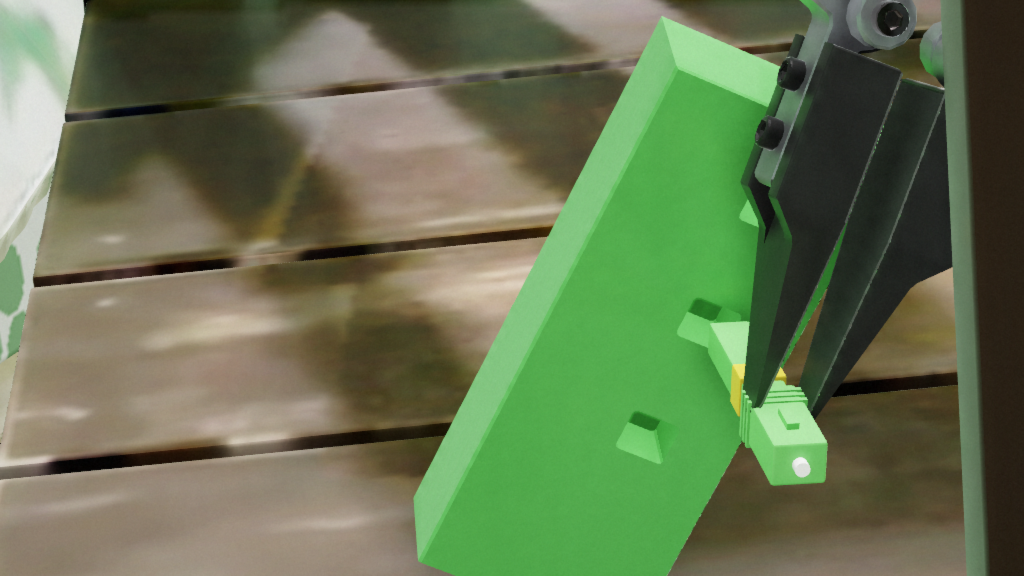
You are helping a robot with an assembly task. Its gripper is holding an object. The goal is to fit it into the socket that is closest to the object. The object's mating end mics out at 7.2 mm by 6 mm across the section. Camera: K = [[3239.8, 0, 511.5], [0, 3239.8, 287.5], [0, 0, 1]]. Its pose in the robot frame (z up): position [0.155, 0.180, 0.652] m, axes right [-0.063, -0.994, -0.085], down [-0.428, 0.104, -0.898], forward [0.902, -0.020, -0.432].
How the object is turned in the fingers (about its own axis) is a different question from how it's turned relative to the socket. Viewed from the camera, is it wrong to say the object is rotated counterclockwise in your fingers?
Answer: No
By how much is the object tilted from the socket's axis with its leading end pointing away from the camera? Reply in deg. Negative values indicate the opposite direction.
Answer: 1
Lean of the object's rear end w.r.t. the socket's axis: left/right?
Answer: Right
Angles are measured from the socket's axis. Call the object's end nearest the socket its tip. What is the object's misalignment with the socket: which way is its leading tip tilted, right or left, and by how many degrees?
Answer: Left, 6 degrees
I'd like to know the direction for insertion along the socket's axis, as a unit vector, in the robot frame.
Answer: [1.00, 0.00, 0.00]
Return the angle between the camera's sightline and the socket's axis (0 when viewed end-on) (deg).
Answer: 27
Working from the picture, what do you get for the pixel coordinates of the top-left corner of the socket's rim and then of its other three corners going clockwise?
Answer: (695, 296), (743, 315), (722, 353), (675, 334)
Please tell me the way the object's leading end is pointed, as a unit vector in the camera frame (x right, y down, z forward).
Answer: [-0.16, -0.39, 0.91]
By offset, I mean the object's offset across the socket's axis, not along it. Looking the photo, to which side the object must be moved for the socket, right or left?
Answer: Left
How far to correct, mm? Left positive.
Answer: 2.6 mm
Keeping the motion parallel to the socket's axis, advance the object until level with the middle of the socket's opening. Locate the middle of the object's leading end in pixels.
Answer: (726, 330)
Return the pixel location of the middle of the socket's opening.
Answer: (709, 324)
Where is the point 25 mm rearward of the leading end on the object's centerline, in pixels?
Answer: (762, 398)
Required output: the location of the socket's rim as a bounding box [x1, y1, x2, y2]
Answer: [675, 296, 743, 353]
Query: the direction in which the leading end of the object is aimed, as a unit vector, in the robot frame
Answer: [0.99, 0.10, -0.03]
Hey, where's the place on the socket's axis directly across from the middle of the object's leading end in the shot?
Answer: (710, 330)
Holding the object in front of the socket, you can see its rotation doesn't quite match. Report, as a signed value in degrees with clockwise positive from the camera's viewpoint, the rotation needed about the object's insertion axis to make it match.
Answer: +24 degrees
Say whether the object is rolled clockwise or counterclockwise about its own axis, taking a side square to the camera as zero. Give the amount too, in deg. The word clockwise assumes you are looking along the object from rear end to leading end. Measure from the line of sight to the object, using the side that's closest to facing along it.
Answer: 29° clockwise
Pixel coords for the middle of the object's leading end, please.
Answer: (728, 336)
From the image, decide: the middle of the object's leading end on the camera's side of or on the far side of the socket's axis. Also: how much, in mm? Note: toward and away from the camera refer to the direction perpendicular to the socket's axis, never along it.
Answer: 2.0 mm to the far side
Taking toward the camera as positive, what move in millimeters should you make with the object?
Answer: 2.0 mm
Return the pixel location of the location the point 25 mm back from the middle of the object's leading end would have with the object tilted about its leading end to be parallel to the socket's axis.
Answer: (747, 404)
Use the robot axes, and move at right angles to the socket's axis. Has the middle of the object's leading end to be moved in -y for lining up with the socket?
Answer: No
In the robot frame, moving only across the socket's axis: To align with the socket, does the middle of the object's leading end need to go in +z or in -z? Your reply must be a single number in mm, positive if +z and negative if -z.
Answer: 1.5
